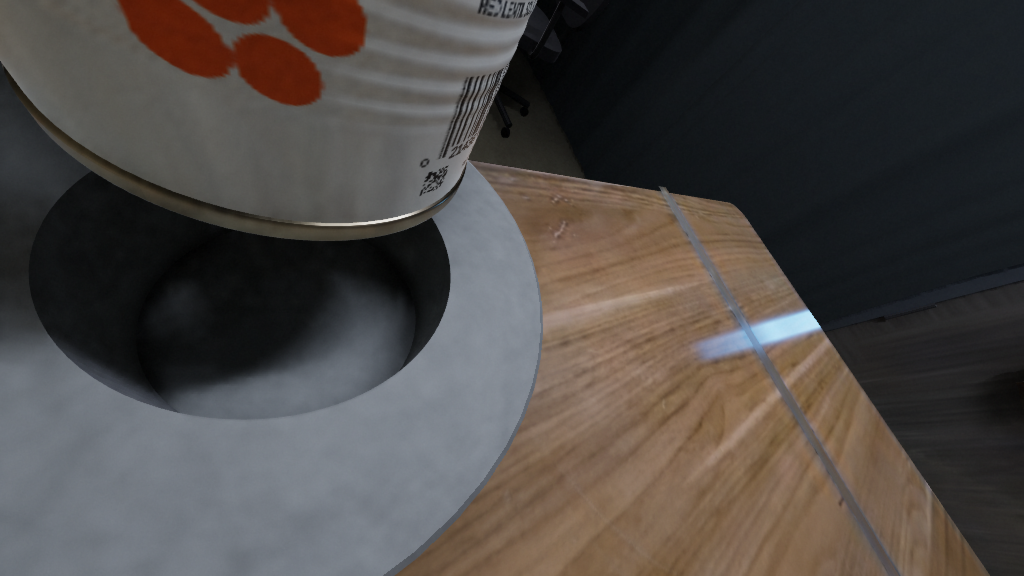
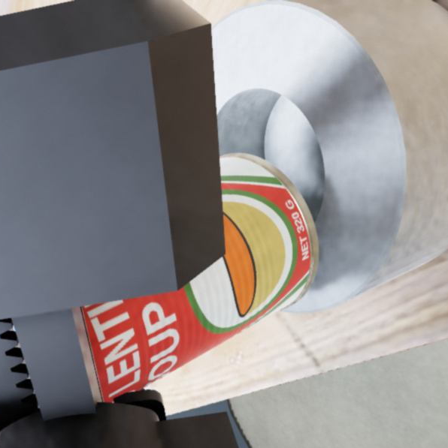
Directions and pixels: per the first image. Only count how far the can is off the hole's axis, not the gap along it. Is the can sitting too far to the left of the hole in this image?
No

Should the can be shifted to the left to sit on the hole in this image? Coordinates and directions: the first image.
Yes

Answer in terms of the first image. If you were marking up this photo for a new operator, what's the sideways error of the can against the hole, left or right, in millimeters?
Right, 2 mm

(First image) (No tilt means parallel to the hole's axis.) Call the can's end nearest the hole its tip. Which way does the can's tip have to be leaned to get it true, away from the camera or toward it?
Away

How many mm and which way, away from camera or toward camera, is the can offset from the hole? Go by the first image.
23 mm away from the camera.
